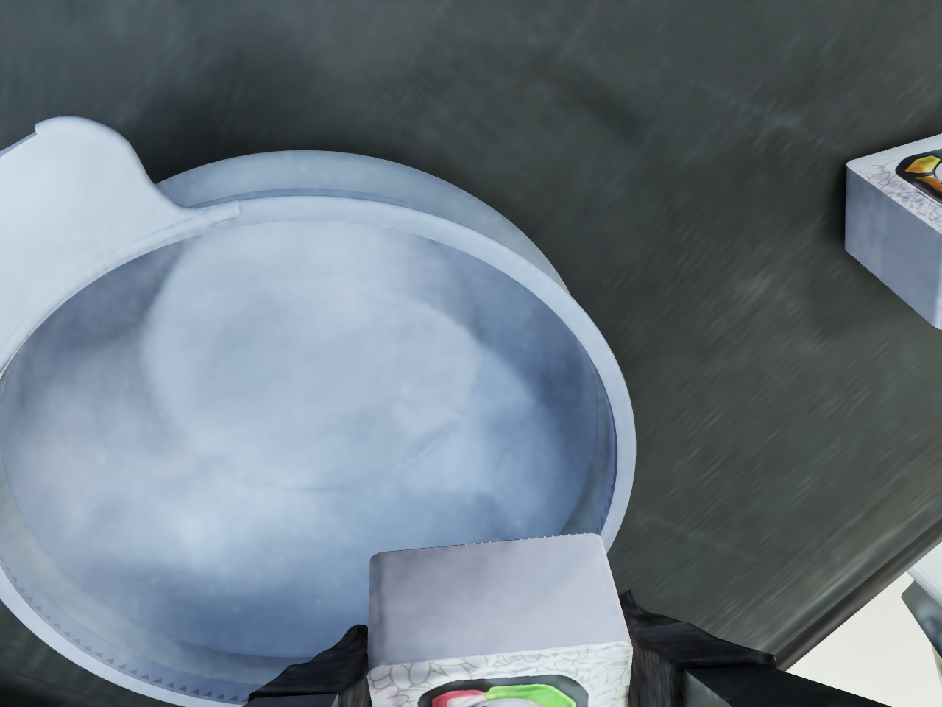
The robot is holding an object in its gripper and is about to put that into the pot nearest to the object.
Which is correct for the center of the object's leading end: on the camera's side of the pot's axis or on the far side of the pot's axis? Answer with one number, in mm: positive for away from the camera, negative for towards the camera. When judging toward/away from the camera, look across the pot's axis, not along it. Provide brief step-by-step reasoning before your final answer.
Leading end at (489, 613), pot at (318, 509)
Gap along the axis ≈ 17.5 mm
Pushed straight in, it lands at (473, 541)
Its miss has a component of 52.5 px away from the camera
Scale that way ≈ 3.84 px/mm
Offset = 52.5 / 3.84 = 13.7 mm
Answer: 13.7

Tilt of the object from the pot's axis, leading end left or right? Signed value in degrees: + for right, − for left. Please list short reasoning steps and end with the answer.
Leading end at (489, 613)
10 mm back along its center line: (495, 661)
If it were straight, that would be at (499, 661)
The difference has a component of 4.3 px left
At about 5.94 px/mm, that's 4.3 / 5.94 = 0.7 mm
Its back end leans asin(0.7 / 10) = 4° that way, so its leading end points right
Answer: 4

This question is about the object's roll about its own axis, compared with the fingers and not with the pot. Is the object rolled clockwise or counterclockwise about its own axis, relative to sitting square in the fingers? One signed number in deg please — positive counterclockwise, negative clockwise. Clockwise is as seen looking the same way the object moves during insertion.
2

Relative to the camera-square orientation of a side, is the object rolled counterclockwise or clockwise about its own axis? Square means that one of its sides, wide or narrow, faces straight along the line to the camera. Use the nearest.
Clockwise

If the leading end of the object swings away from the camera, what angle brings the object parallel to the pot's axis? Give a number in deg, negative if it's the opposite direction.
0
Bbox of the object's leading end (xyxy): [367, 529, 602, 687]
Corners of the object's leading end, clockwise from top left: (367, 551), (602, 529), (593, 666), (390, 687)
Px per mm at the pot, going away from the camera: 4.1
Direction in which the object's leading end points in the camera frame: [-0.08, -0.56, 0.83]
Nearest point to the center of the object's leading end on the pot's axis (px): (319, 583)
